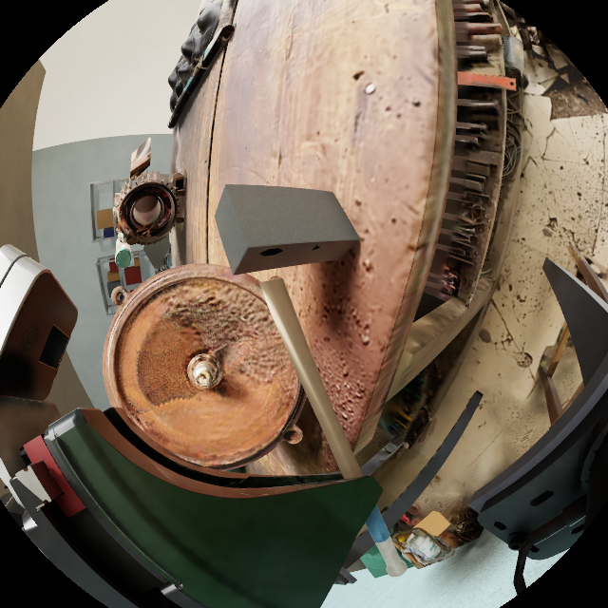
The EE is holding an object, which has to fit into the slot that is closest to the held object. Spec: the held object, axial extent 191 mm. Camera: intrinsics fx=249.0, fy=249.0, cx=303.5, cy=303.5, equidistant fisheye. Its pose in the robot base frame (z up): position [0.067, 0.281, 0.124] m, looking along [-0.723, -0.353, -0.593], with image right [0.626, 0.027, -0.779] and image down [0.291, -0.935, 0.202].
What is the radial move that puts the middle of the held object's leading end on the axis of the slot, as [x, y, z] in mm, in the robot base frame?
[3.5, 3.0, -3.3]
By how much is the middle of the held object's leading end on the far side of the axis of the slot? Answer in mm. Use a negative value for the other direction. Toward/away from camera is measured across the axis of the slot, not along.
2
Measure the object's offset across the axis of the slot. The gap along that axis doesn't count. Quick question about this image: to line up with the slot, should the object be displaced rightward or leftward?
It should be displaced rightward.
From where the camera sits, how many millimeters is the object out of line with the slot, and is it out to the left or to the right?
5 mm, to the left
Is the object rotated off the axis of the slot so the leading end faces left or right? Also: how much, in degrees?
0°
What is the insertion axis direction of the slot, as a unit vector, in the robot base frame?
[-0.65, 0.76, 0.00]
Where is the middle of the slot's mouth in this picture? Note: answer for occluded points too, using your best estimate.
(271, 252)
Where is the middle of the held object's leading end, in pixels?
(270, 280)
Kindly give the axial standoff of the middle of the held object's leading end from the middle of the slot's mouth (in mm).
13 mm
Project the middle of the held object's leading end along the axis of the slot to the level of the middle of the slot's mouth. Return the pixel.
(262, 257)
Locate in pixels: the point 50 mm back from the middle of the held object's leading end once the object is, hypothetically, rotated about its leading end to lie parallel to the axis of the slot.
(312, 380)
